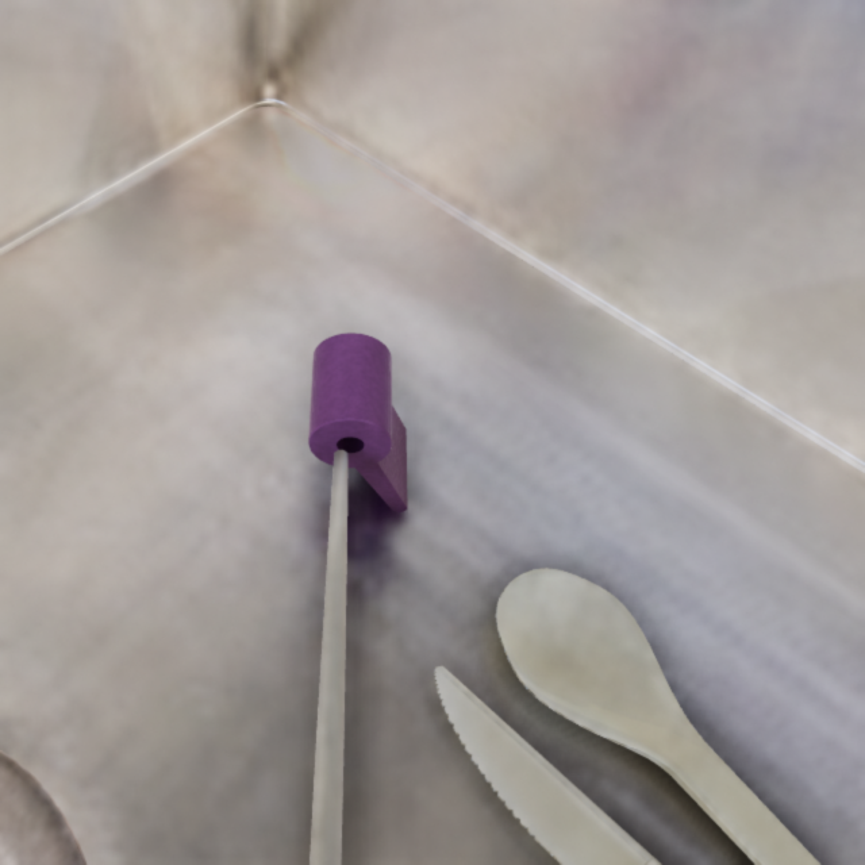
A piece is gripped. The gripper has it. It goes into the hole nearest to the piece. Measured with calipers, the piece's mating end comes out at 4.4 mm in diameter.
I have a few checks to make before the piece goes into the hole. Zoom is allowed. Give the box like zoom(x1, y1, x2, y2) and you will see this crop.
zoom(260, 420, 400, 560)
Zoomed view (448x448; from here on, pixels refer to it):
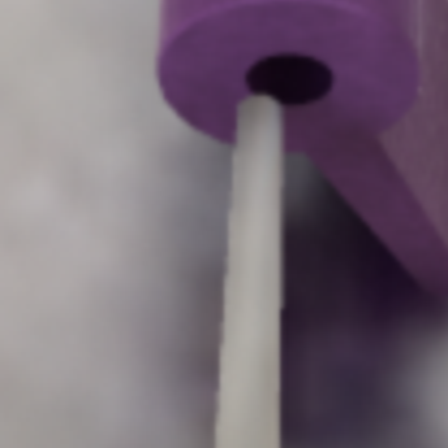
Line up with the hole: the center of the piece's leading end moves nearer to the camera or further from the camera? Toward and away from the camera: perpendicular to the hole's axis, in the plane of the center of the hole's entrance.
Nearer
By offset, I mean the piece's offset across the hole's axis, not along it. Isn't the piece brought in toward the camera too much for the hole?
No
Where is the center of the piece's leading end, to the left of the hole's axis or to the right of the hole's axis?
Left
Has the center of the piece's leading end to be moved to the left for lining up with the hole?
No
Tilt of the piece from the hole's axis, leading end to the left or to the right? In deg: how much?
0°
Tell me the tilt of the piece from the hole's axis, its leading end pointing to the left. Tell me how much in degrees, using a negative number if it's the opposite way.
0
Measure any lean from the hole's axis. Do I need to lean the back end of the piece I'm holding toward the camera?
No.
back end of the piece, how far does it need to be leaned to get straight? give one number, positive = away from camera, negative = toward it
+5°
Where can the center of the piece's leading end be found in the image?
(260, 103)
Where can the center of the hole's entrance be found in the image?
(289, 79)
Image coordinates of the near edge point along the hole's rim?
(290, 53)
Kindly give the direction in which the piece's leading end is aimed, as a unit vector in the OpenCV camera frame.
[-0.03, -0.75, 0.66]
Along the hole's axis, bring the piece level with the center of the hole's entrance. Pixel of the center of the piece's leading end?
(260, 92)
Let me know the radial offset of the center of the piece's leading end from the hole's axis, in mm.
3.0 mm
